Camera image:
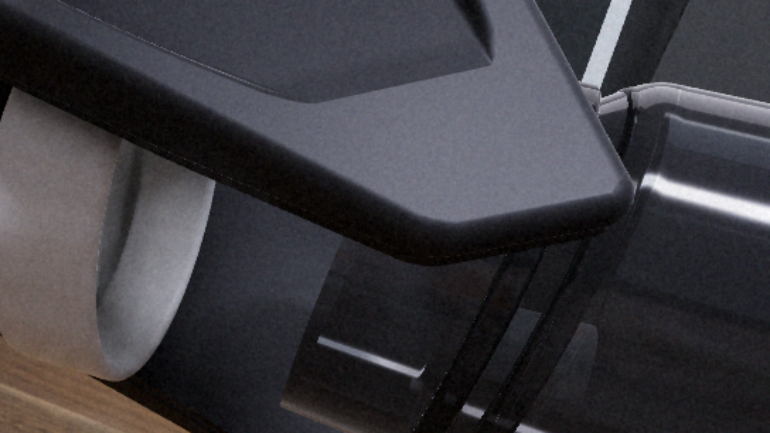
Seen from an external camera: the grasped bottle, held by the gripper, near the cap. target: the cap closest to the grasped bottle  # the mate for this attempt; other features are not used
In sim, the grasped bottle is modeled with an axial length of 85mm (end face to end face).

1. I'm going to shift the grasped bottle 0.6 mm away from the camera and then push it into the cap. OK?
Not yet. Tilt the grasped bottle's tail end 6 deg up in the image, pivoting on its leading end. Then make that move, and guide it straight in.
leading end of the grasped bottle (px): [348, 254]
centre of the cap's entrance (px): [166, 213]
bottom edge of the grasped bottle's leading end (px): [284, 404]
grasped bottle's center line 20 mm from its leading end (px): [591, 331]
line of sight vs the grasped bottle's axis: 87 deg
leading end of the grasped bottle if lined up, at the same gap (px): [349, 250]
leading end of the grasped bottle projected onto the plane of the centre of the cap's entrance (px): [163, 216]
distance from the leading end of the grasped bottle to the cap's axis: 0.7 mm
